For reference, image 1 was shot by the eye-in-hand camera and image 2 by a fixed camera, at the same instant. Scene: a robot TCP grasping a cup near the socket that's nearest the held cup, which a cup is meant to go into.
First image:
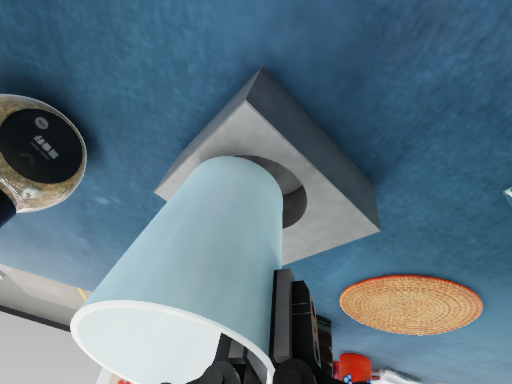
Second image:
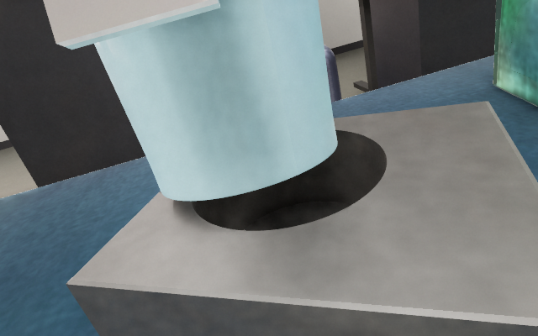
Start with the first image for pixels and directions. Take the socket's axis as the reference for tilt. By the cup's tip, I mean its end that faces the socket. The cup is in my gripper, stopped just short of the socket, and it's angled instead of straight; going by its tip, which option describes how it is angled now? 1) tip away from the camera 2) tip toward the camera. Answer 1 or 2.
1
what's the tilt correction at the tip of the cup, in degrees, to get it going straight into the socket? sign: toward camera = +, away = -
+9.0°
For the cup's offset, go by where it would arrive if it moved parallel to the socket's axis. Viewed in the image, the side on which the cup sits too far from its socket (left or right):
Left
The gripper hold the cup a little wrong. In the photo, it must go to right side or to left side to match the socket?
Right side
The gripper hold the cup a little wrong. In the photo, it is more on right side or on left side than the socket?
Left side
